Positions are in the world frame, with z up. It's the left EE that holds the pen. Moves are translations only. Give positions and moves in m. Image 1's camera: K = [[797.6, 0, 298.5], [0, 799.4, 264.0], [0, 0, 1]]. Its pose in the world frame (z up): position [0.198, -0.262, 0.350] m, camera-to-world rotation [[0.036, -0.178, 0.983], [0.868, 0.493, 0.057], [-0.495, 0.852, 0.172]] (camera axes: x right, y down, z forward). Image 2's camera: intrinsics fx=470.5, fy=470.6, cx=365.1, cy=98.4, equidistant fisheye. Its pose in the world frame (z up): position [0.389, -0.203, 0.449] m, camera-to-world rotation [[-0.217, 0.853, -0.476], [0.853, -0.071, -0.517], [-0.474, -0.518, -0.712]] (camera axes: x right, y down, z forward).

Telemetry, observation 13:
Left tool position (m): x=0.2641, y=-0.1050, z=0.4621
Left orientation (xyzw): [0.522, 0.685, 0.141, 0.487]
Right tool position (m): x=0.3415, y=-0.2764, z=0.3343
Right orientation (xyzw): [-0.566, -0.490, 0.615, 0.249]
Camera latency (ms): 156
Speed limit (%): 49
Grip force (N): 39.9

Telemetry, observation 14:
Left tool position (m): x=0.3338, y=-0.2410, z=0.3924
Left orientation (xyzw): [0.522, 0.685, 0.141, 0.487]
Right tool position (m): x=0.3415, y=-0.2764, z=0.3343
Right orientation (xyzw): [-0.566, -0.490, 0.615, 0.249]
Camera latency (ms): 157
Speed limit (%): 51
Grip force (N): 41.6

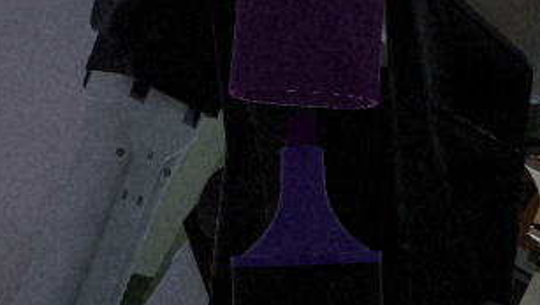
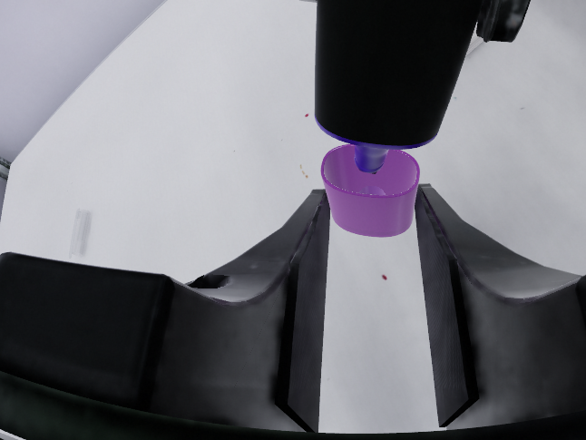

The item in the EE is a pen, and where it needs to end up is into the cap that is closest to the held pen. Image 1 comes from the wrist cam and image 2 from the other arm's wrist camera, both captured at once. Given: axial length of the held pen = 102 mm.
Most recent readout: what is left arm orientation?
[0.522, 0.685, 0.141, 0.487]
